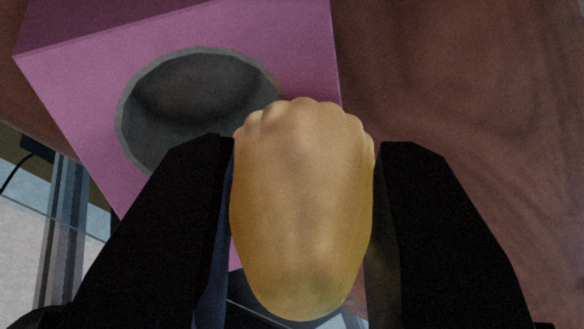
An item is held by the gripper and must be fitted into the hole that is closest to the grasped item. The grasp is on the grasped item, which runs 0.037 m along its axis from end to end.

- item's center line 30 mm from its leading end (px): (299,270)
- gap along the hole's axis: 5.8 mm
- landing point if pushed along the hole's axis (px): (293,140)
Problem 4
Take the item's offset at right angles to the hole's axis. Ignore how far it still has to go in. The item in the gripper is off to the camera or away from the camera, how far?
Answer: Away from the camera, 11.2 mm.
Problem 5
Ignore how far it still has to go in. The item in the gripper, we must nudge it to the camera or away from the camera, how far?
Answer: To the camera, 11.2 mm.
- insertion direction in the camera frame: [-0.24, -0.66, 0.71]
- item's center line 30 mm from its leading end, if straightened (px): (345,273)
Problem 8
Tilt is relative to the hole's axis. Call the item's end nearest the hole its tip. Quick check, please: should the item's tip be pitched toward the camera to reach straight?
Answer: Yes
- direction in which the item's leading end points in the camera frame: [0.01, -0.63, 0.77]
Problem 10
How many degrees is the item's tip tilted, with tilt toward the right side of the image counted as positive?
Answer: 14°
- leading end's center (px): (300,157)
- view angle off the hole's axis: 38°
